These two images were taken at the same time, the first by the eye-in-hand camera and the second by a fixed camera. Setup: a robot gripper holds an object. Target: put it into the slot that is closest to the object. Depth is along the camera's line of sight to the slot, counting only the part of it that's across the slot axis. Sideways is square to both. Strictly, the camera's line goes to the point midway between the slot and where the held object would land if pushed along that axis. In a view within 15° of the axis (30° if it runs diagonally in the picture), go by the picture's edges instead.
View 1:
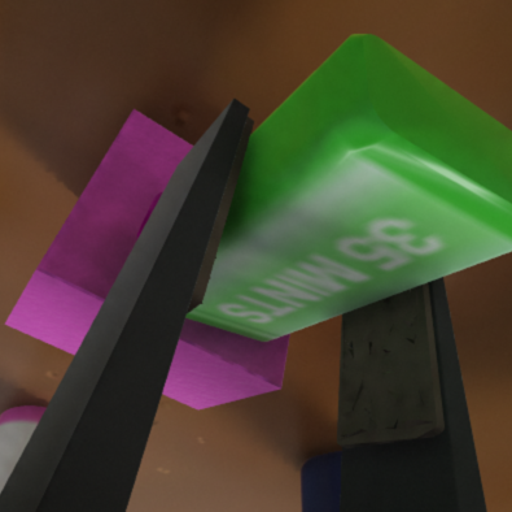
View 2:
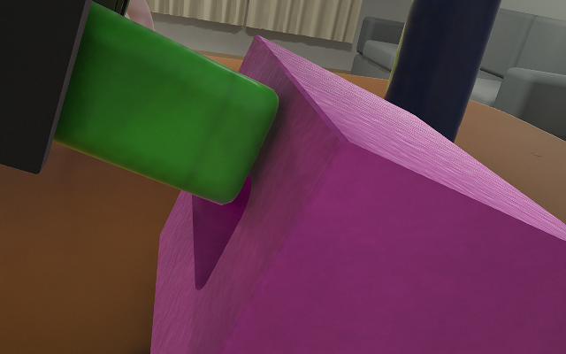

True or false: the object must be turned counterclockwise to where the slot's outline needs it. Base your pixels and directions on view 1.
False
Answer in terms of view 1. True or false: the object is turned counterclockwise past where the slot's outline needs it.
True
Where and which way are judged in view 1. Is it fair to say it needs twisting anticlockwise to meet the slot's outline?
No
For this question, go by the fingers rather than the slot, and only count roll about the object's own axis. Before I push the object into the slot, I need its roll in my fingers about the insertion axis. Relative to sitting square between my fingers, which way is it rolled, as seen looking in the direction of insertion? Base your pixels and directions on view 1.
Counterclockwise
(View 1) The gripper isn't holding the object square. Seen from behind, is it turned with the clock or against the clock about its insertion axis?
It's turned against the clock.
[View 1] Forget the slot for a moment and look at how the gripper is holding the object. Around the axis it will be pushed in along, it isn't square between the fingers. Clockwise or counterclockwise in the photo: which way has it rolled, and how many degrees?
counterclockwise, 10 degrees
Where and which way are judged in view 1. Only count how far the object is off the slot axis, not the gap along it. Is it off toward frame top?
No
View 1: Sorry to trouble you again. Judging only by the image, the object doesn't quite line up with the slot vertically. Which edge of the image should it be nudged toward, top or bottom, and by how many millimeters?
Top, 8.8 mm
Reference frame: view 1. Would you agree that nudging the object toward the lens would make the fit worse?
Yes
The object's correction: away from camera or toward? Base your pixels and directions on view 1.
Away from the camera.
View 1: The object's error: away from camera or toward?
Toward the camera.
